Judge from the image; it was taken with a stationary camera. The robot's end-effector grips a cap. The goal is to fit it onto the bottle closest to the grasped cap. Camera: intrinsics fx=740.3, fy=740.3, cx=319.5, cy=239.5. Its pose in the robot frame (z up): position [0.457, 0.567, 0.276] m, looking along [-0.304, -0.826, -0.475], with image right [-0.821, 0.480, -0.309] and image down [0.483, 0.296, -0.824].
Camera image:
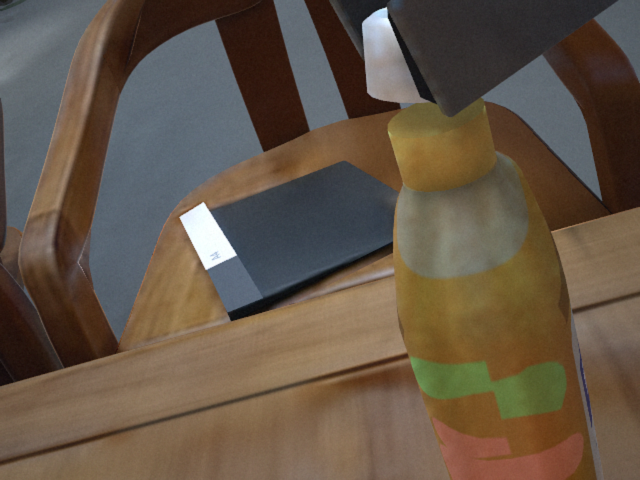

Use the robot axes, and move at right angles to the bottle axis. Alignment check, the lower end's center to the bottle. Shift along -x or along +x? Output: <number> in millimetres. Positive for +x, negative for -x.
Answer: 3.0
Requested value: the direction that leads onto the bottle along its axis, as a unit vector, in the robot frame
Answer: [0.00, 0.00, -1.00]
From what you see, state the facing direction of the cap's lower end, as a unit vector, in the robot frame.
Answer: [0.22, -0.04, -0.98]
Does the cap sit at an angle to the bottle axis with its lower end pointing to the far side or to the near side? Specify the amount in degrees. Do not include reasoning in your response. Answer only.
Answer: Near side, 5°
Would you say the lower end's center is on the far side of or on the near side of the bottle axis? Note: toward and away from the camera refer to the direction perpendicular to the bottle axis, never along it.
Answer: Far side
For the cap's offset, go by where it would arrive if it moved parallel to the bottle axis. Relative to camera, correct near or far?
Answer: Near
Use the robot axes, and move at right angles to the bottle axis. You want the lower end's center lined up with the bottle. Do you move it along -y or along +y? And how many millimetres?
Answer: +y, 4.7 mm
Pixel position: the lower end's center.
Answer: (427, 85)
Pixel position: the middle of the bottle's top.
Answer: (435, 114)
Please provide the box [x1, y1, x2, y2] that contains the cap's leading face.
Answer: [367, 71, 489, 102]
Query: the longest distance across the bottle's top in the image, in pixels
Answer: 102 px
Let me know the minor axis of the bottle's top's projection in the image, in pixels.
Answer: 38 px
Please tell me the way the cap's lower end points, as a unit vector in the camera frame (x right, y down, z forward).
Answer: [0.10, 0.90, 0.43]
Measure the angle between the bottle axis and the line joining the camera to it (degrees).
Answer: 68°
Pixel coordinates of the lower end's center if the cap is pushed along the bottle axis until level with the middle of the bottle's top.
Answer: (433, 106)
